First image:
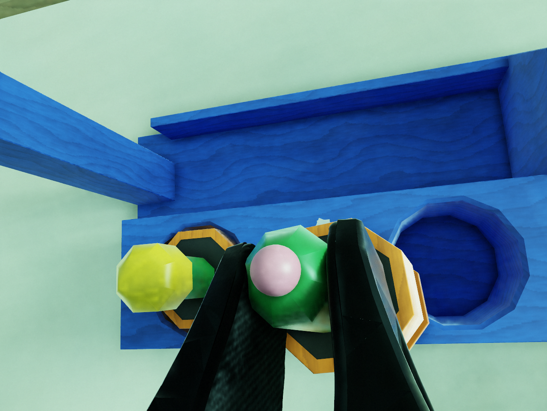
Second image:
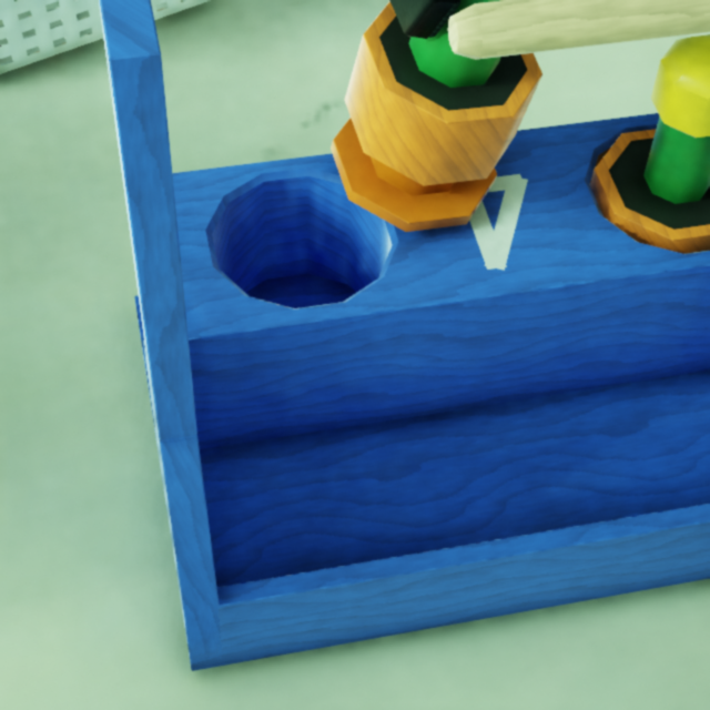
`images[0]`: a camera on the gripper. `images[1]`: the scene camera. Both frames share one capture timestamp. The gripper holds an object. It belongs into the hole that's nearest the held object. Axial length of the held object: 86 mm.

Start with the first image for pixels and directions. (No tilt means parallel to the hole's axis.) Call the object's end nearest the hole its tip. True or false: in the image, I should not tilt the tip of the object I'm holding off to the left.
False
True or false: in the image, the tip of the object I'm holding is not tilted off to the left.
True
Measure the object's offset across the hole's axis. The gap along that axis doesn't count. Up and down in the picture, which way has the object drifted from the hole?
Down
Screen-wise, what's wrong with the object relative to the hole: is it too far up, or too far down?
It's too far down on the screen.
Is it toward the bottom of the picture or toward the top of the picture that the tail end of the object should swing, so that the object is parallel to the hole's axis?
Down
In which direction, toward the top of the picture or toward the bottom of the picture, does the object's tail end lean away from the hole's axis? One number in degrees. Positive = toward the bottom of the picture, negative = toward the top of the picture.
-8
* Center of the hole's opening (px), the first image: (453, 261)
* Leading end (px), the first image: (366, 306)
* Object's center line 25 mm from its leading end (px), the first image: (348, 299)
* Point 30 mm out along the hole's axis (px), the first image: (466, 257)
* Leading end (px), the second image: (412, 166)
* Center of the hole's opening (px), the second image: (301, 235)
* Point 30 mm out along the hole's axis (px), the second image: (302, 147)
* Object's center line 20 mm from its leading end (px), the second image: (431, 115)
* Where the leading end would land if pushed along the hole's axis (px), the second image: (411, 181)
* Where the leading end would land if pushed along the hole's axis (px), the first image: (367, 305)
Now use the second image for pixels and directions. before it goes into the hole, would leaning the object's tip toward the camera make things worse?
no
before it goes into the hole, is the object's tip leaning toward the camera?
no
